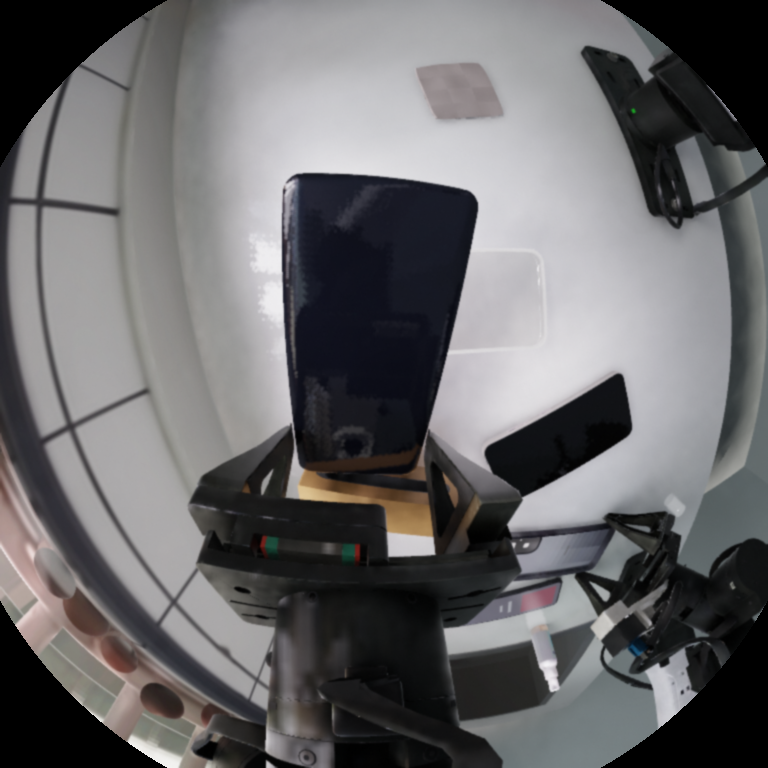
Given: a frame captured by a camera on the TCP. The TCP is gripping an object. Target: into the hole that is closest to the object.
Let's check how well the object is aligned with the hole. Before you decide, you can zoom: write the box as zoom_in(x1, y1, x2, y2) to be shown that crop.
zoom_in(170, 120, 590, 540)
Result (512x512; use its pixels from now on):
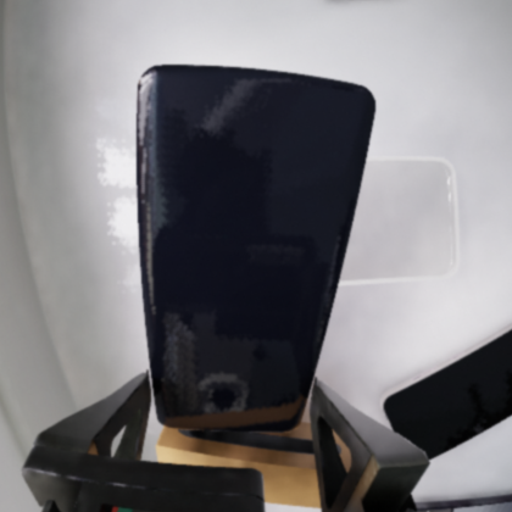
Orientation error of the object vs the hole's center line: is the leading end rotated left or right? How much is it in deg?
Left, 1.1 degrees
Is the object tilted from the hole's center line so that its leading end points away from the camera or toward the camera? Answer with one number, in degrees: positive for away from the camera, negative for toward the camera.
5.7
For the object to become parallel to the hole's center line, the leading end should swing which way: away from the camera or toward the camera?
Toward
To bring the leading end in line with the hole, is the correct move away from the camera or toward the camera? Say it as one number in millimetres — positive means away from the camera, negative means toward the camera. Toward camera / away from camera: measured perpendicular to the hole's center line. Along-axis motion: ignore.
-5.0
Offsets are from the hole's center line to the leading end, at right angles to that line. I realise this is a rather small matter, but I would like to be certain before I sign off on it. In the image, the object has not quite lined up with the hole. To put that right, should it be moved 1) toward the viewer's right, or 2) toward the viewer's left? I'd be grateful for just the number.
1
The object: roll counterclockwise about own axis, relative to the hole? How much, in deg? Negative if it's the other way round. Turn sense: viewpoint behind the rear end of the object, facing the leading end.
9.8
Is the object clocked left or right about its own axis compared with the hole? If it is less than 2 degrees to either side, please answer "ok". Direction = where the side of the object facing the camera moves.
Right
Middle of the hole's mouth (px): [259, 440]
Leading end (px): [228, 428]
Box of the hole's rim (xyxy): [186, 423, 331, 455]
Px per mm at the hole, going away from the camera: 1.4
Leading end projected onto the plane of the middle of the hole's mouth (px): [228, 430]
